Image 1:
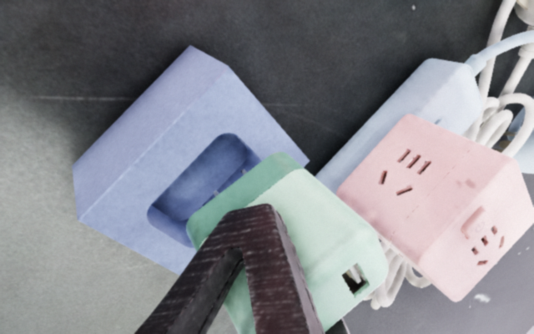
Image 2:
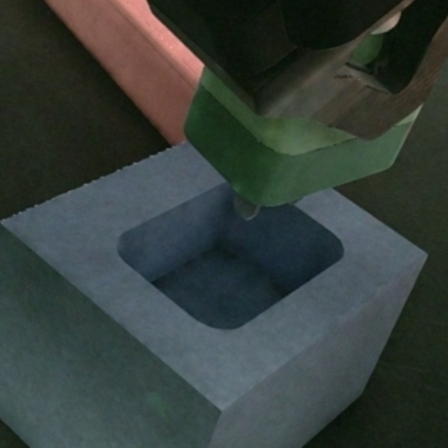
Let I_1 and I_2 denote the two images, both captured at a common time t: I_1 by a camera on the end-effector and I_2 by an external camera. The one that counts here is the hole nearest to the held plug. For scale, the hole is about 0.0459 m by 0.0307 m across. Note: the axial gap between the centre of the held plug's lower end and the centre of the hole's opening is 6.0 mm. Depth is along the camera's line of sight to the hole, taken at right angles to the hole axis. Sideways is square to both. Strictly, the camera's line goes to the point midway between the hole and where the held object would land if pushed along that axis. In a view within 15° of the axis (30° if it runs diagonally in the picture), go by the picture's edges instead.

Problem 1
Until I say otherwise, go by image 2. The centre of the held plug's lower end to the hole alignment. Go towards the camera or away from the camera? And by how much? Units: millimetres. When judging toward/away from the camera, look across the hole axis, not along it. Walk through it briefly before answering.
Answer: Image 2: leading end at (264, 206), hole at (235, 246)
Image 1: leading end at (230, 183), hole at (211, 193)
Let g be the gap along the axis, d the offset away from image 2's camera, and s the offset to the right in image 2
s ≈ 2.8 mm
In image 2 it looks 9.5 mm out along the axis: 0.8 g + 0.6 d = 9.5
In image 1 it looks 1.1 mm out along the axis: 0.58 g - 0.52 d + 0.63 s = 1.1
Solving: g = 5.9 mm, d = 7.9 mm
=> towards, 7.9 mm
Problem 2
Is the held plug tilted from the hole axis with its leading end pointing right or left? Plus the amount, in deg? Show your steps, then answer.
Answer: Leading end at (264, 206)
20 mm back along its center line: (297, 130)
If it were straight, that would be at (293, 126)
The difference has a component of 4.3 px right
At about 5.17 px/mm, that's 4.3 / 5.17 = 0.8 mm
Its tail end leans asin(0.8 / 20) = 2° that way, so its leading end points left
=> left, 2°
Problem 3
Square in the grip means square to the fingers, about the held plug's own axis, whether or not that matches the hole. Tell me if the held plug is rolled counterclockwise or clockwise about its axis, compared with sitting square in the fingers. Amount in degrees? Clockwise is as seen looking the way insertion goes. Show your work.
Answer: Across its leading end, its midline runs from (256, 198) to (272, 215)
Square in the fingers, that would run from (256, 198) to (273, 215)
So it's rolled about 2° clockwise
=> clockwise, 2°
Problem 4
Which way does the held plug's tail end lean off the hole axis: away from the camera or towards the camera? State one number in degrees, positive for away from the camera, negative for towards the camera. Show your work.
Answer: If it were straight, the held plug would be seen about 56° from end-on
It's seen about 53° from end-on
Its tail end leans 56 - 53 = 3° towards the camera, so its leading end points away from the camera
=> -3
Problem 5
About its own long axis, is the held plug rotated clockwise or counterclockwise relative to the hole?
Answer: clockwise
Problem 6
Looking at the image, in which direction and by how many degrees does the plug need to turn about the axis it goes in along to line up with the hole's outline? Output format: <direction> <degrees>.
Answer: counterclockwise 10
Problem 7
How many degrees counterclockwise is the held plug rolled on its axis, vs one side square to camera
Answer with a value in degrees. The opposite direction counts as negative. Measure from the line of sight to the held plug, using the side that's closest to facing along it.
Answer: -34
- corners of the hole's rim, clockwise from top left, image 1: (227, 125), (274, 172), (196, 253), (138, 217)
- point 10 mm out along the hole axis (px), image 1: (220, 206)
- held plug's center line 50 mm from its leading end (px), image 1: (303, 275)
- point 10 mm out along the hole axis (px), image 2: (249, 207)
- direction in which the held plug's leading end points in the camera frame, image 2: [-0.30, 0.79, 0.54]
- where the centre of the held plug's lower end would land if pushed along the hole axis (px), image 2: (256, 229)
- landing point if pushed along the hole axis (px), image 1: (224, 176)
